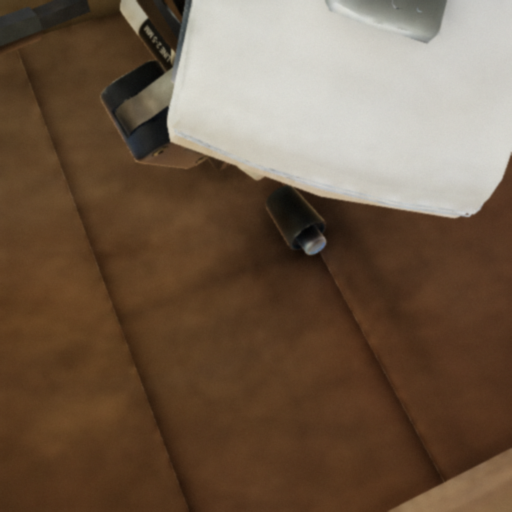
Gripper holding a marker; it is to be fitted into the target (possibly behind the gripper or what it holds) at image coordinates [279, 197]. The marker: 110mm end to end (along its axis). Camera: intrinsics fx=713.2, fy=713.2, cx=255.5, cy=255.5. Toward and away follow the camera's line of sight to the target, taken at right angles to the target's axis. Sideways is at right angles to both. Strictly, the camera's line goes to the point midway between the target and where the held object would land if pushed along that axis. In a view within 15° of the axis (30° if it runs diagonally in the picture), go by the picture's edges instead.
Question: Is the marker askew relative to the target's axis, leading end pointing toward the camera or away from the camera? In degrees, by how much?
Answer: away, 13 deg
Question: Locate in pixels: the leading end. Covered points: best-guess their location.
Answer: (262, 174)
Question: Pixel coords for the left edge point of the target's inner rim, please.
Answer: (266, 207)
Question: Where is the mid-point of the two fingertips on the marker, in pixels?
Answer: (228, 142)
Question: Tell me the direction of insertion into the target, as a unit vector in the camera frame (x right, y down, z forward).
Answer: [0.52, 0.75, -0.42]
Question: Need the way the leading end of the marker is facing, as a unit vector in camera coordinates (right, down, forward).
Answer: [0.56, 0.80, -0.21]
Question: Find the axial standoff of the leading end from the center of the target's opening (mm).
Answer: 14 mm
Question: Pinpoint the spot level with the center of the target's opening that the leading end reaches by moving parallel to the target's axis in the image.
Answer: (279, 197)
